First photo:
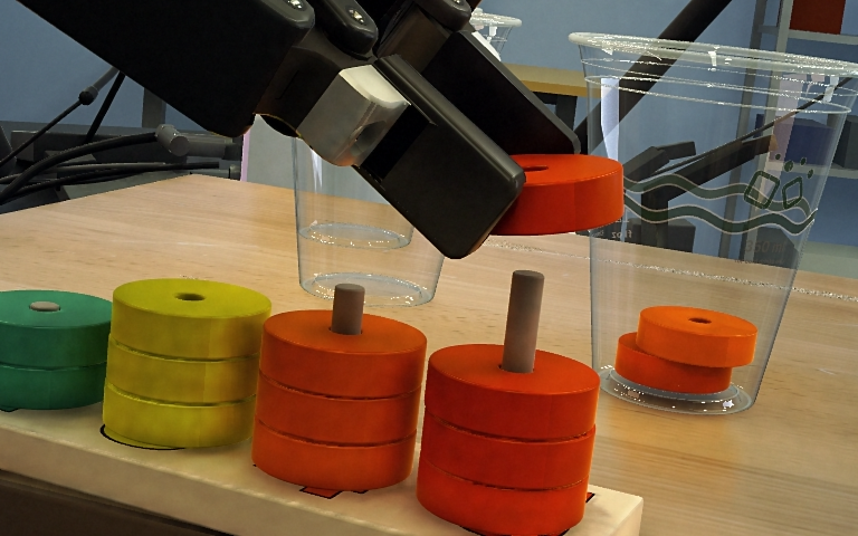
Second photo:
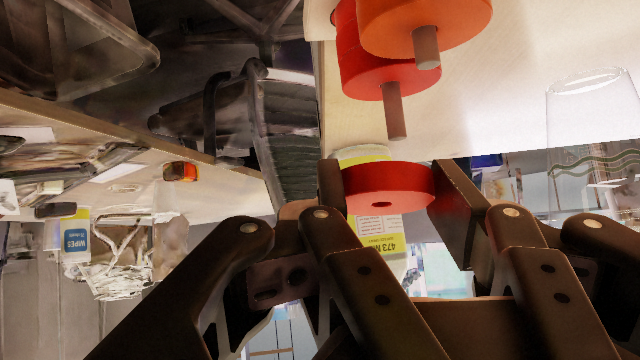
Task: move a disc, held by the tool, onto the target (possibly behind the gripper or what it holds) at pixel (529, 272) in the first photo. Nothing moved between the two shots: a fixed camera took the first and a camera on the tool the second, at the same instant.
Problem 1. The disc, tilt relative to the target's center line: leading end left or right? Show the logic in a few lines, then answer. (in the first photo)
Leading end at [532, 217]
10 mm back along its center line: [530, 168]
If it were straight, that would be at [538, 168]
The difference has a component of 7.7 px left
At about 4.97 px/mm, that's 7.7 / 4.97 = 1.5 mm
Its tail end leans asin(1.5 / 10) = 9° that way, so its leading end points right
=> right
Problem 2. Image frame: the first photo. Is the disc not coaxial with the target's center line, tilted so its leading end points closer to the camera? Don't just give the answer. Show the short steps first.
If it were straight, the disc would be seen about 81° from end-on
It's seen about 79° from end-on
Its tail end leans 81 - 79 = 2° closer to the camera, so its leading end points farther from the camera
=> no
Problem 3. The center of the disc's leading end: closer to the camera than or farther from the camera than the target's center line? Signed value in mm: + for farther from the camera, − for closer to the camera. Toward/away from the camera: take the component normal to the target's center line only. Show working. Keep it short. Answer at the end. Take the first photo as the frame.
The first photo: leading end at [532, 217], target at [529, 272]
The second photo: leading end at [380, 177], target at [397, 139]
Let g be the gap along the axis, d the offset away from the first photo's camera, and s the offset to the right in the first photo
s ≈ -0.7 mm
In the first photo it looks 11.3 mm out along the axis: 0.98 g + 0.2 d = 11.3
In the second photo it looks -7.8 mm across the axis (right is positive): 1.0 d + 0.04 s = -7.8
Solving: g = 13.1 mm, d = -7.8 mm
=> -7.8
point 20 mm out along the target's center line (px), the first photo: [540, 179]
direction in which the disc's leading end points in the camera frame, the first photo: [0.05, 0.97, 0.23]
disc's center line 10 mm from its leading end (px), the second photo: [382, 204]
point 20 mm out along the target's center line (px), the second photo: [405, 193]
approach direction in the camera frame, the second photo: [-0.11, -0.98, 0.16]
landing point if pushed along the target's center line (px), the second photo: [376, 142]
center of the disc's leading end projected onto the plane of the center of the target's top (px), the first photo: [524, 279]
